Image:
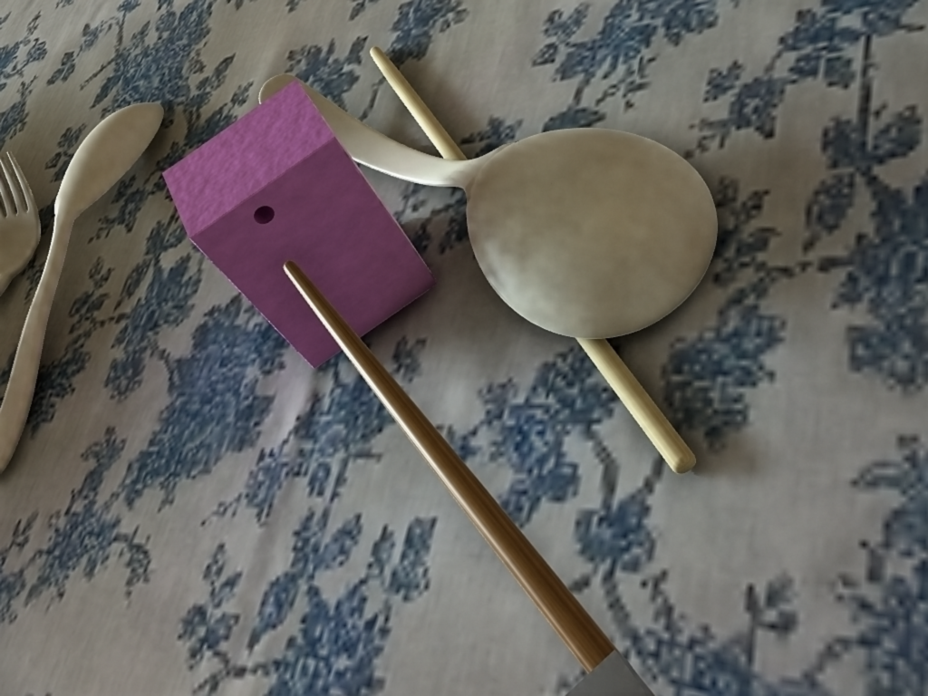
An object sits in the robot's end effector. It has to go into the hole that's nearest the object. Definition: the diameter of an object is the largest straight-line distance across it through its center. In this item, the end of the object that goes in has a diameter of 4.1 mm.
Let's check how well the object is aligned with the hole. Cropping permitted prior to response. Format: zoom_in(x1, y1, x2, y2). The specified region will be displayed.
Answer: zoom_in(200, 150, 410, 360)
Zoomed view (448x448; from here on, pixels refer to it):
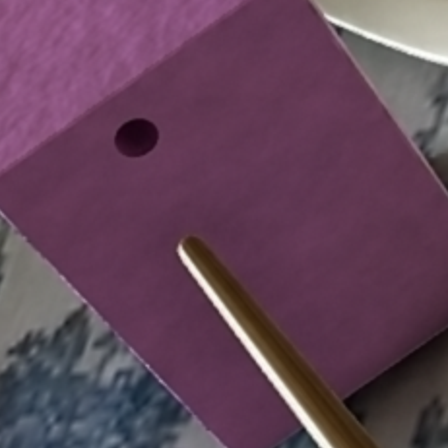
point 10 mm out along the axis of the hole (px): [161, 186]
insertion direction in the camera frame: [-0.40, -0.62, 0.67]
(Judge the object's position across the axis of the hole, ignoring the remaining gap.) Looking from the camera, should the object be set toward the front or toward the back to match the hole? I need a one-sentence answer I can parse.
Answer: It should be set toward the back.
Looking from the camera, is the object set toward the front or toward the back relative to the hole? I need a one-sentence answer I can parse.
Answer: It is set toward the front.
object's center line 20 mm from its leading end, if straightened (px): [246, 357]
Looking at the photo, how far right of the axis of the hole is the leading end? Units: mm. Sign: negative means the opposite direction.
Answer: -0.3
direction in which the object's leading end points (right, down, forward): [-0.54, -0.61, 0.58]
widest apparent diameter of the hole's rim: 46 px
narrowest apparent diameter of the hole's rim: 37 px
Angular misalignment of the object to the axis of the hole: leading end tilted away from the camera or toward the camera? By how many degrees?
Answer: 6° toward
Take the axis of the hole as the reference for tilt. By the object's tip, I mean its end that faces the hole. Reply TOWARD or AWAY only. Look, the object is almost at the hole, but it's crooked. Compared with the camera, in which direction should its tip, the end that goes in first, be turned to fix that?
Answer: AWAY
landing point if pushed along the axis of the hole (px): [123, 120]
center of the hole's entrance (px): [136, 138]
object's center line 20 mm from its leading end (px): [277, 356]
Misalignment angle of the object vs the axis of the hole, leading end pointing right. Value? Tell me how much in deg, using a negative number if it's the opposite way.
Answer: -8
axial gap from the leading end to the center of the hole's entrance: 24.8 mm
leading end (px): [187, 243]
